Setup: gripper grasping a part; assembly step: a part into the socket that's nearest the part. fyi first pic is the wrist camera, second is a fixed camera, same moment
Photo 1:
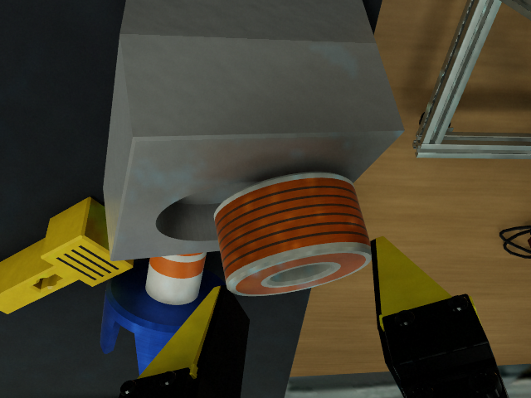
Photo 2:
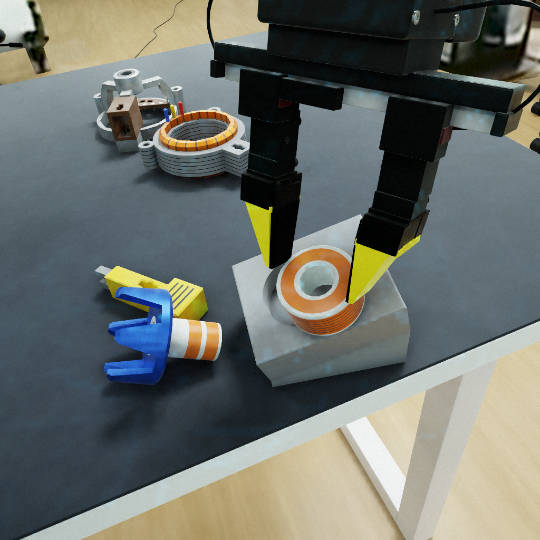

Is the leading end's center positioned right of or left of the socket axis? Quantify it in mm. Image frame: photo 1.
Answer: right, 16.7 mm
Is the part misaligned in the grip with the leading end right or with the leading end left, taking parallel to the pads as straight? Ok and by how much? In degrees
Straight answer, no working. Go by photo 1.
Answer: 0°
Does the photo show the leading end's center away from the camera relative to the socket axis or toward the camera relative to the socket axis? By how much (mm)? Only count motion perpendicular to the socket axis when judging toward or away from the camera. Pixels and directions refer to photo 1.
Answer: toward, 5.1 mm
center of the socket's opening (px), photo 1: (231, 214)
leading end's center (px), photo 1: (283, 202)
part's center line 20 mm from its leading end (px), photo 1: (298, 264)
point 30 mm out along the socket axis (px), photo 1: (249, 306)
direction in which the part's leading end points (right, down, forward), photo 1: [-0.20, -0.91, 0.36]
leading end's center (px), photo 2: (325, 300)
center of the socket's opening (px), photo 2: (301, 288)
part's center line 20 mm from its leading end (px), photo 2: (317, 282)
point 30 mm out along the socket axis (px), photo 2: (287, 261)
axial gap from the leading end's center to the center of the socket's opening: 1.7 mm
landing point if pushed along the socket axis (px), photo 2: (326, 301)
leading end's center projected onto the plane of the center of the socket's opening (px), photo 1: (282, 197)
